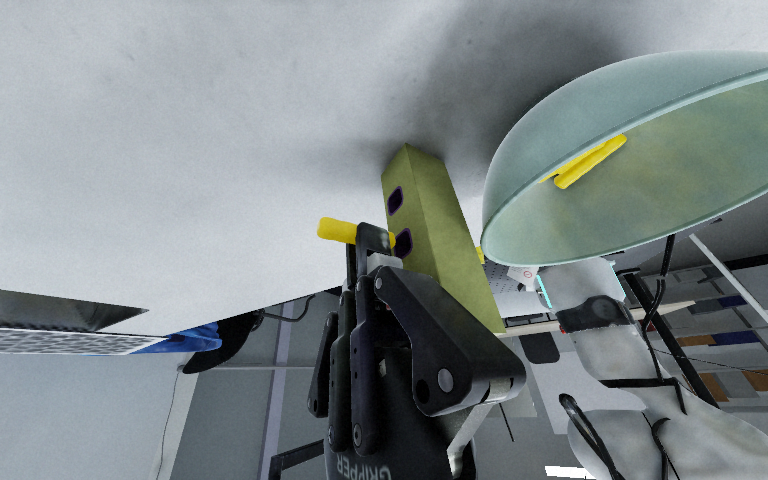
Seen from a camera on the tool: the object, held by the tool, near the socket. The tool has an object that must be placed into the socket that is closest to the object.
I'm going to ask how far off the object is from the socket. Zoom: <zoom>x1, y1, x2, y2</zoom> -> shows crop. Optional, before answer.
<zoom>310, 200, 420, 310</zoom>
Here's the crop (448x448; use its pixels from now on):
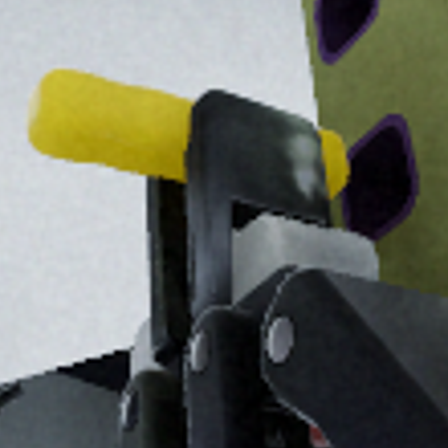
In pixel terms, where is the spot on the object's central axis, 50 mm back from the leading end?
[52, 110]
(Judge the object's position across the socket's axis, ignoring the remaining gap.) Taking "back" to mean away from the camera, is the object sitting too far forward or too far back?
too far back
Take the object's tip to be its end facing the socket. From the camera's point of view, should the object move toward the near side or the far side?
Toward the near side.
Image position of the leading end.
[335, 172]
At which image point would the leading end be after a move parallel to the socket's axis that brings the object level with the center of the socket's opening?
[367, 180]
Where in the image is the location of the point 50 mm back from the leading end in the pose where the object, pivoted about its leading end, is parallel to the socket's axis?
[53, 103]
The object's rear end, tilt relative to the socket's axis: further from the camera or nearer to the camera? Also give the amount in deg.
0°
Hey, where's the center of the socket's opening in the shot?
[376, 181]
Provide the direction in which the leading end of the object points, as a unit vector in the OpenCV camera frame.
[0.85, 0.19, 0.50]
